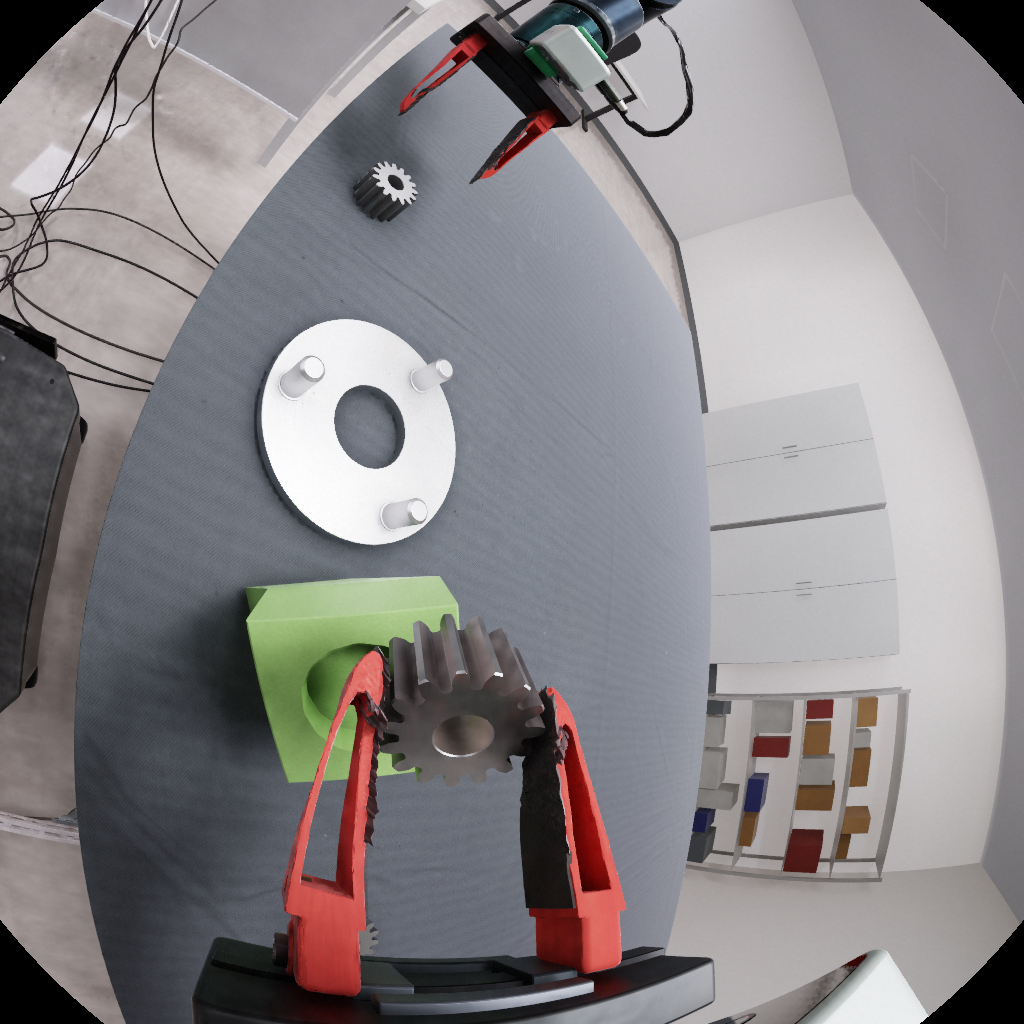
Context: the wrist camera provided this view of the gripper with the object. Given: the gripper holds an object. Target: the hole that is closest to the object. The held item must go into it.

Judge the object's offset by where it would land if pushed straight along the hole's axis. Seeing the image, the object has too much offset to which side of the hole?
The right
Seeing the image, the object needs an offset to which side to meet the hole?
The left
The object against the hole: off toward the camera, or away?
toward the camera
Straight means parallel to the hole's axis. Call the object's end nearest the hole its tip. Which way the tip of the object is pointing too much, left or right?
It points too much to the right.
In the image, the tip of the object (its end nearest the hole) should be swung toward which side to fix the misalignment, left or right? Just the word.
left
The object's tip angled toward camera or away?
toward
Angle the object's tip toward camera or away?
away
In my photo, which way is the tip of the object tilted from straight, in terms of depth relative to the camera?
Toward the camera
